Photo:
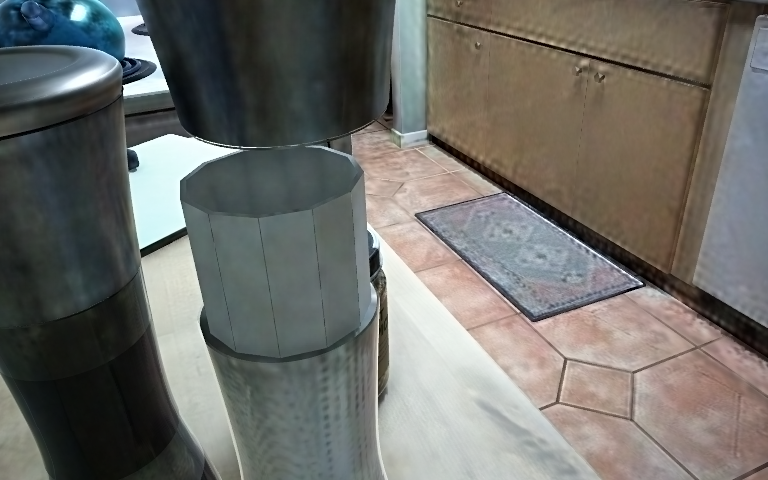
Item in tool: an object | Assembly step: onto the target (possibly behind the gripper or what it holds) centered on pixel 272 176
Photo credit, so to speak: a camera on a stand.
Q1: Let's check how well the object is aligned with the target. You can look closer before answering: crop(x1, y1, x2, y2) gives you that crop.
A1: crop(100, 0, 520, 420)
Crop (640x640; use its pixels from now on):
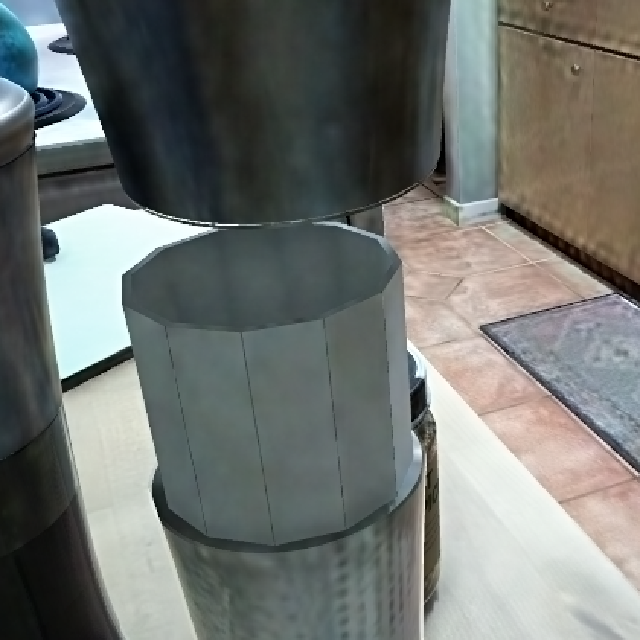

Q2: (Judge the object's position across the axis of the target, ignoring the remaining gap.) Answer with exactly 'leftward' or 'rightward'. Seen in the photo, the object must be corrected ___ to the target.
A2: leftward

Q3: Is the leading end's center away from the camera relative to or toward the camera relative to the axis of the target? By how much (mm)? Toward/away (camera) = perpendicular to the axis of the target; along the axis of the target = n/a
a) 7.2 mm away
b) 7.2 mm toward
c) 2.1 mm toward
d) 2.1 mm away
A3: a

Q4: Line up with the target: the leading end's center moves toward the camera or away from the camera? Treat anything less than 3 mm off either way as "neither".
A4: Toward

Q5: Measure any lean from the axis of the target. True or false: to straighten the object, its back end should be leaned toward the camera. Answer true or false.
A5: false

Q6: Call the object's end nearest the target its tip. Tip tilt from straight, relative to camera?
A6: 4° away from the camera.

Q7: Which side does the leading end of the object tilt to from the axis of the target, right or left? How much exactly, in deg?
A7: Right, 1 degree

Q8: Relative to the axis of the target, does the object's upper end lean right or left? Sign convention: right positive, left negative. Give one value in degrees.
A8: -1
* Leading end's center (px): (284, 162)
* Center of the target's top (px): (262, 268)
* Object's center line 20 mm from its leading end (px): (265, 27)
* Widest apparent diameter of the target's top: 281 px
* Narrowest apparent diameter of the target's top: 107 px
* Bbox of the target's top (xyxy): [120, 220, 399, 330]
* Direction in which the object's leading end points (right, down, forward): [0.04, 0.83, 0.56]
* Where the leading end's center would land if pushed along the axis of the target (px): (294, 247)
